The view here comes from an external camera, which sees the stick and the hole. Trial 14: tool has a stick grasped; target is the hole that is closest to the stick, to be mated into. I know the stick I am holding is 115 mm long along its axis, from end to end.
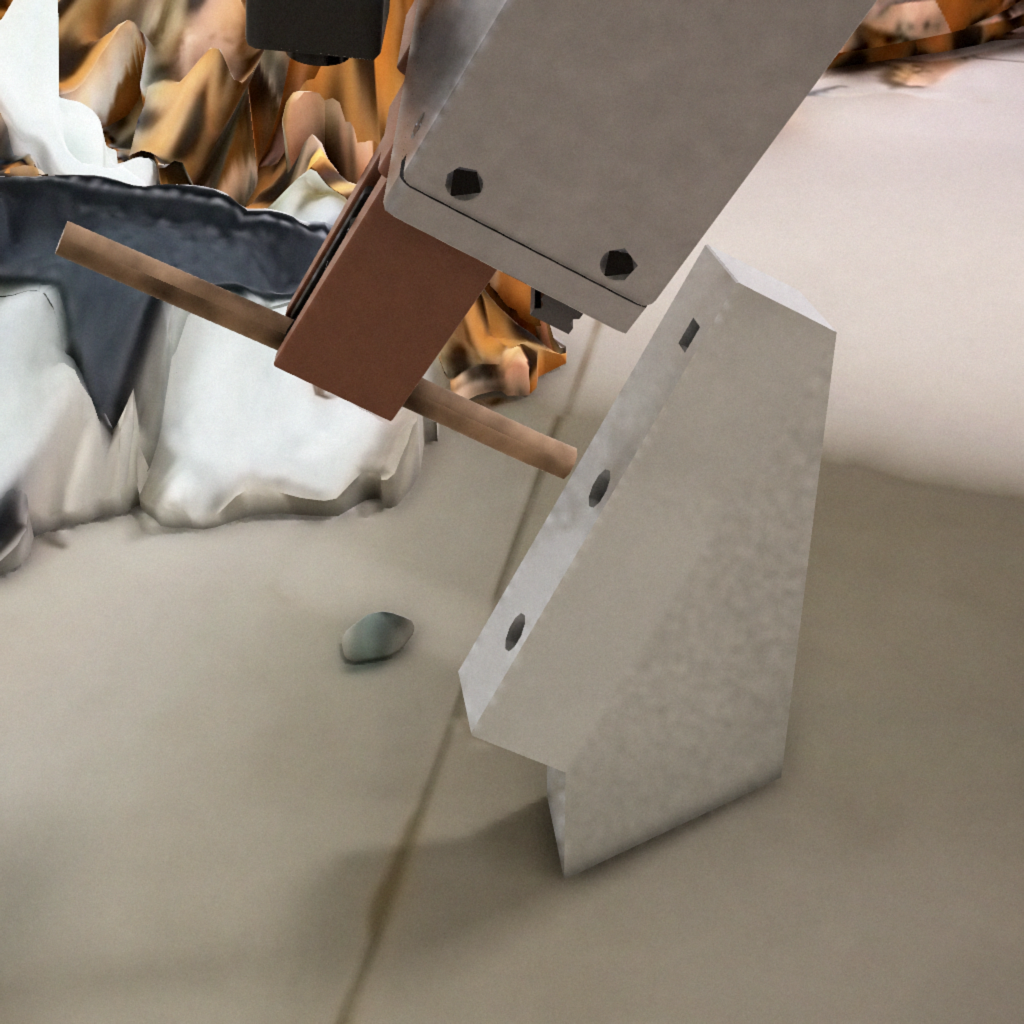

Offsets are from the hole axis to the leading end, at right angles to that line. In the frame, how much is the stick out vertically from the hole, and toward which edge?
2 mm, toward the top edge
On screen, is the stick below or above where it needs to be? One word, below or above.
above
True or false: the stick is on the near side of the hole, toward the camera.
True
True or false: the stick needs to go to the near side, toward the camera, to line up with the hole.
False
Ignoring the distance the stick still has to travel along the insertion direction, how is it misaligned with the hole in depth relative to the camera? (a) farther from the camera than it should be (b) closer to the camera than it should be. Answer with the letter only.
b
